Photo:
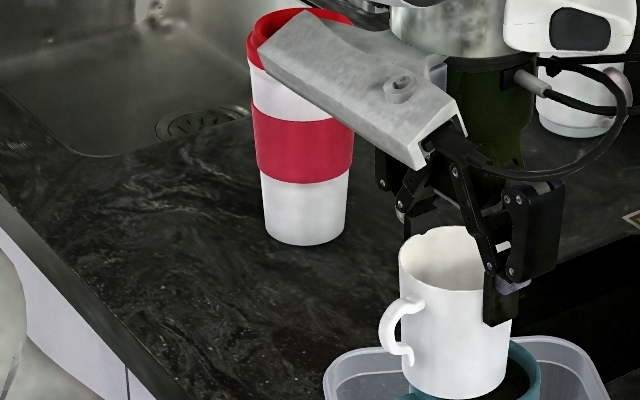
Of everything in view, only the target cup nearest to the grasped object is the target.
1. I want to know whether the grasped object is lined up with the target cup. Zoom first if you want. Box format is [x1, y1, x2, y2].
[300, 110, 590, 400]
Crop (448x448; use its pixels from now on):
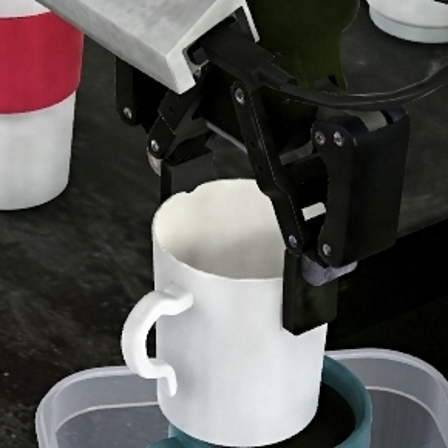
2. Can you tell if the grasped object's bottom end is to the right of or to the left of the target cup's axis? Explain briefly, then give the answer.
Lower end at (237, 397), target cup at (271, 400)
Gap along the axis ≈ 1.2 mm
Pushed straight in, it lands at (237, 399)
Its miss has a component of 34.1 px to the left
Scale that way ≈ 2.47 px/mm
Offset = 34.1 / 2.47 = 13.8 mm
Answer: Left
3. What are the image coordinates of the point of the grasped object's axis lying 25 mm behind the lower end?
(239, 347)
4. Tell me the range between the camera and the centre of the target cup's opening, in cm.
90.2 cm
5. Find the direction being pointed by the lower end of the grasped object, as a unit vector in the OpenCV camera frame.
[0.01, 0.86, 0.51]
